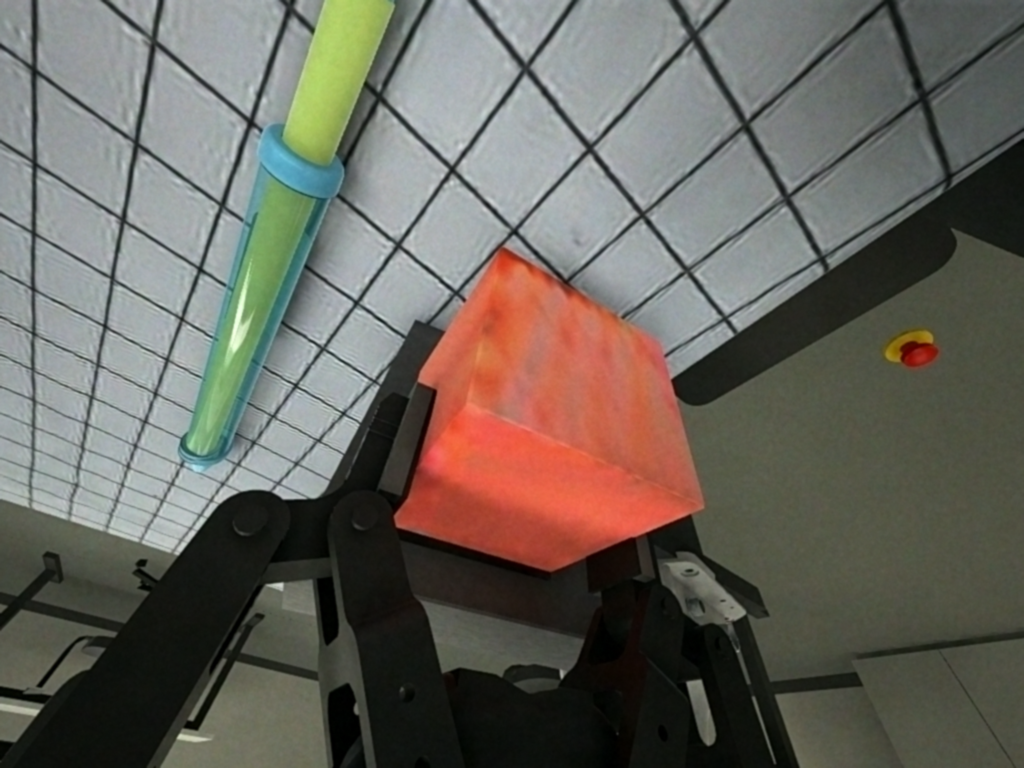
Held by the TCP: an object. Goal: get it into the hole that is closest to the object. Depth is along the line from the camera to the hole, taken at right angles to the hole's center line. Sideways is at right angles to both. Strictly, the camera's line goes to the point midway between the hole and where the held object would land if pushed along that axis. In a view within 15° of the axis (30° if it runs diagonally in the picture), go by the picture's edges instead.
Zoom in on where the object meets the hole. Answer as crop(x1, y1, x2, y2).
crop(180, 240, 700, 760)
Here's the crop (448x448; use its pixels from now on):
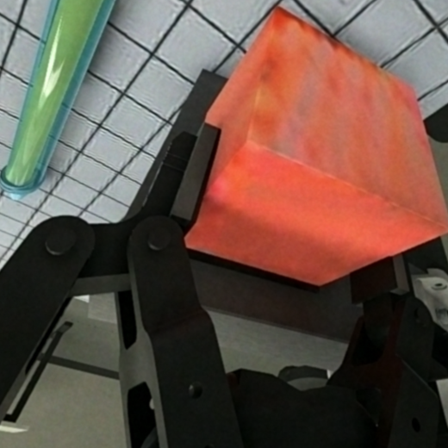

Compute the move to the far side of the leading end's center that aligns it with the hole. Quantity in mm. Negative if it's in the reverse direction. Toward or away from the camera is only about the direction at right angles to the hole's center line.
3

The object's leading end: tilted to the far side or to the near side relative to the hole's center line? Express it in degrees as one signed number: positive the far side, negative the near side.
1

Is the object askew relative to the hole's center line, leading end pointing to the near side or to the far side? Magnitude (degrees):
Far side, 1°

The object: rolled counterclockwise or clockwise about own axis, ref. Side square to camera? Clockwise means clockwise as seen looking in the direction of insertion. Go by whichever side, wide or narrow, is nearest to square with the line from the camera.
Counterclockwise

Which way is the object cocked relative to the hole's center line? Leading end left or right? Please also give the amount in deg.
Left, 8°

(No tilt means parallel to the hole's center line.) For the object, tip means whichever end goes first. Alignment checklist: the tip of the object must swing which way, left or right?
right

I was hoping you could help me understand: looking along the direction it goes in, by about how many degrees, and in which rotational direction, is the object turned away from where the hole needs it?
2° counterclockwise

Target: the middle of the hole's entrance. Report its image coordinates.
(256,201)

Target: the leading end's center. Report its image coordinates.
(259,193)

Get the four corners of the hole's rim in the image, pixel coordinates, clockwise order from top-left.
(204,127), (321,170), (322,295), (154,249)

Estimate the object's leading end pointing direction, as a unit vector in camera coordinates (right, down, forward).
[-0.51, 0.58, 0.64]

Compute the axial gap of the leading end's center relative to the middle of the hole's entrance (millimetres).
11 mm

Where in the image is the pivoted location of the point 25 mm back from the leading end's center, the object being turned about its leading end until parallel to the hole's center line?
(279,162)

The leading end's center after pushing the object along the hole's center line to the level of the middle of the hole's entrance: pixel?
(251,204)

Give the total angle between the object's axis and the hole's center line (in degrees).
8°
